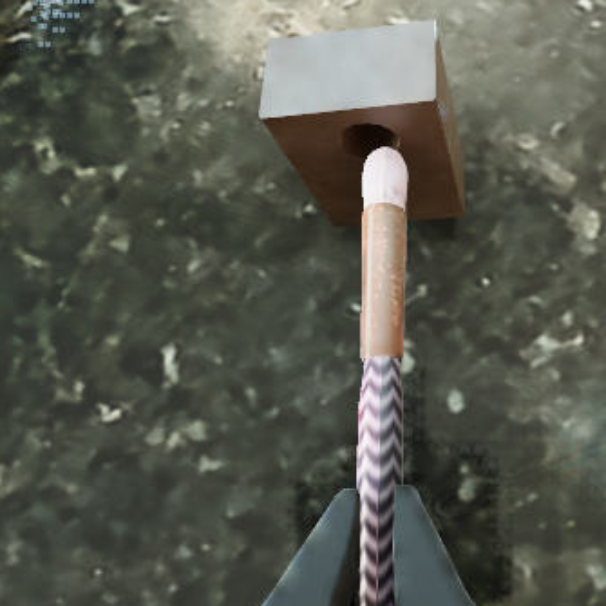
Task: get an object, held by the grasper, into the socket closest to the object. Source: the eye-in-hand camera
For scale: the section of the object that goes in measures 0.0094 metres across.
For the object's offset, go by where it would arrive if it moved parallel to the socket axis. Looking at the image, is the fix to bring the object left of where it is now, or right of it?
The fix is to bring it left.

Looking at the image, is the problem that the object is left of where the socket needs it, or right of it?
It's right of it.

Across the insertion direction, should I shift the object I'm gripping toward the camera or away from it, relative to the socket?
I should shift it away from the camera.

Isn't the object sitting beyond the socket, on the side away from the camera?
No

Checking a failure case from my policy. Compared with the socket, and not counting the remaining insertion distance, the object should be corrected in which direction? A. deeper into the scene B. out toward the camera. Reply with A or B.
A
